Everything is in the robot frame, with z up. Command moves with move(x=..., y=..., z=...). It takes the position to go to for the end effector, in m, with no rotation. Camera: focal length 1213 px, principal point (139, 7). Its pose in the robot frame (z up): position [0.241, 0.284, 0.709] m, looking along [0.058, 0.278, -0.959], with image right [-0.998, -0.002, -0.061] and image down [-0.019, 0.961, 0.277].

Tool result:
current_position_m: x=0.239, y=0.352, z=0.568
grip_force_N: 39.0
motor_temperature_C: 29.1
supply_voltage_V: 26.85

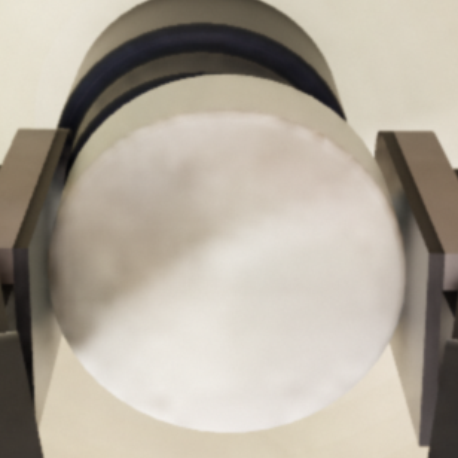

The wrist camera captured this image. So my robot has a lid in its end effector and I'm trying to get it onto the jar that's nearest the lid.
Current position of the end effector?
x=0.239, y=0.352, z=0.568
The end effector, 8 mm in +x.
move(x=0.247, y=0.352, z=0.568)
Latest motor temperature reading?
29.1 C
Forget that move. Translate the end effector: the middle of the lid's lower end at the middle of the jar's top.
move(x=0.242, y=0.351, z=0.566)
